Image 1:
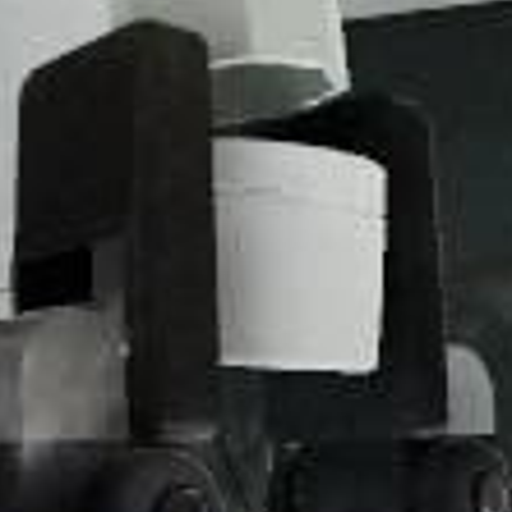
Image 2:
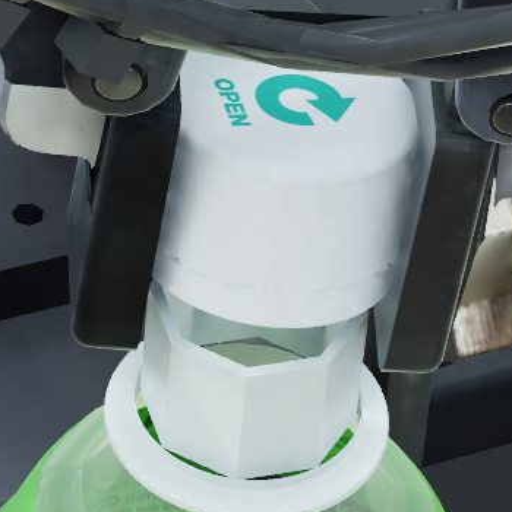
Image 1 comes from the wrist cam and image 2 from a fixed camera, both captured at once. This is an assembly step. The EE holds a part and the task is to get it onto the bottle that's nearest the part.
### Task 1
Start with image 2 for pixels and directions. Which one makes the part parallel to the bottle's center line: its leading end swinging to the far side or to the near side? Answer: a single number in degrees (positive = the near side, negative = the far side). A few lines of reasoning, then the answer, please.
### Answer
Leading end at [264, 250]
20 mm back along its center line: [288, 103]
If it were straight, that would be at [276, 118]
The difference has a component of 17.3 px to the far side
At about 6.18 px/mm, that's 17.3 / 6.18 = 2.8 mm
Its back end leans asin(2.8 / 20) = 8° that way, so its leading end points to the near side
So: -8

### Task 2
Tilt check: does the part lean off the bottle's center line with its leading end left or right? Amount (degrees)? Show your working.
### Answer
Leading end at [264, 250]
20 mm back along its center line: [288, 103]
If it were straight, that would be at [276, 118]
The difference has a component of 10.5 px right
At about 9.23 px/mm, that's 10.5 / 9.23 = 1.1 mm
Its back end leans asin(1.1 / 20) = 3° that way, so its leading end points left
So: Left, 3°
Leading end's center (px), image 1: [239, 164]
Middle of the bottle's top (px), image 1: [234, 94]
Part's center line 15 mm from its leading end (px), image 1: [231, 309]
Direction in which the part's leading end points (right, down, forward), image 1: [0.06, -0.97, 0.25]
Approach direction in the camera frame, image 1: [-0.08, -0.95, 0.30]
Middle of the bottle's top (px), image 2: [259, 299]
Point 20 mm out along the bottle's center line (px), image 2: [271, 169]
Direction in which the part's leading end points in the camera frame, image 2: [-0.11, 0.80, 0.59]
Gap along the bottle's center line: 7.5 mm
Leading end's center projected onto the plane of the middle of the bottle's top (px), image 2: [259, 298]
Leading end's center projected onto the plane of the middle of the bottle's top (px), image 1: [232, 95]

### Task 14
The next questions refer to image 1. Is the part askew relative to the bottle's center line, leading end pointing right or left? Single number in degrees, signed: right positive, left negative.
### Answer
8

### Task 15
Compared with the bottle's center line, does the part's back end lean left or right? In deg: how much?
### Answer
Left, 8°

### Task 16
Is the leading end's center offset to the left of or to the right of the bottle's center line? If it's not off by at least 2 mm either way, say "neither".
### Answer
neither
